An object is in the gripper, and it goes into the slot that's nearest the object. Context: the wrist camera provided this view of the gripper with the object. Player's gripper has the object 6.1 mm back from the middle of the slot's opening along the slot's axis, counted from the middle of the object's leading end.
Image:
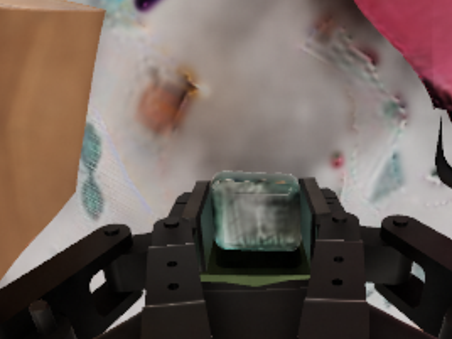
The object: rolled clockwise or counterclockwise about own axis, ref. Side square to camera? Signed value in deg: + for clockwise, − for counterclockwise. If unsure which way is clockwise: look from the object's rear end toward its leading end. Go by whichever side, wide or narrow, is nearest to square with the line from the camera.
0

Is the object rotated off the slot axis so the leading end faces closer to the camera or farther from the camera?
closer

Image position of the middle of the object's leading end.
(257, 244)

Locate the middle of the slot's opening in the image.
(258, 256)

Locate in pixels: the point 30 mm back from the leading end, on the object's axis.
(259, 179)

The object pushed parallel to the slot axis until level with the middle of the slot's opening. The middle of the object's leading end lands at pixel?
(257, 255)

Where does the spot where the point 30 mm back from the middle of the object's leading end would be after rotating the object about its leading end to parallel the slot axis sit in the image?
(259, 182)
